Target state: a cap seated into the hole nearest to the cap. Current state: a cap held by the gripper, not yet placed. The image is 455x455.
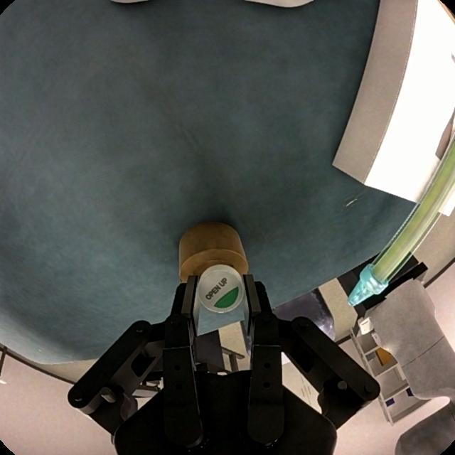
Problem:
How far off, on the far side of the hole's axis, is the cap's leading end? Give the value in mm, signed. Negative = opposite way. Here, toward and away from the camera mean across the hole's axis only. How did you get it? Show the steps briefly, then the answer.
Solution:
Leading end at x=220, y=285, hole at x=214, y=274
Gap along the axis ≈ 10.4 mm
Pushed straight in, it lands at x=218, y=274
Its miss has a component of 0.4 px away from the camera
Scale that way ≈ 0.85 px/mm
Offset = 0.4 / 0.85 = 0.5 mm
Answer: 0.5
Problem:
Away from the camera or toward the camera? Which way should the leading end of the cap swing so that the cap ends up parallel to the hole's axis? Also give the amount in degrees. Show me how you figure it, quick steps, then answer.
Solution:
If it were straight, the cap would be seen about 54° from end-on
It's seen about 18° from end-on
Its back end leans 54 - 18 = 36° toward the camera, so its leading end points away from the camera
Answer: Toward, 36°
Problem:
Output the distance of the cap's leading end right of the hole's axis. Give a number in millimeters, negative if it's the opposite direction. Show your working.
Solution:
Leading end at x=220, y=285, hole at x=214, y=274
Gap along the axis ≈ 10.4 mm
Pushed straight in, it lands at x=218, y=274
Its miss has a component of 4.3 px right
Scale that way ≈ 1.35 px/mm
Offset = 4.3 / 1.35 = 3.2 mm
Answer: 3.2
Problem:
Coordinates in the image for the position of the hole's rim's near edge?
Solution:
x=211, y=260
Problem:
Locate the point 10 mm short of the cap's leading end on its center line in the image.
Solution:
x=220, y=290
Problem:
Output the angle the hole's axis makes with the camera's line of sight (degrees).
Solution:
51°
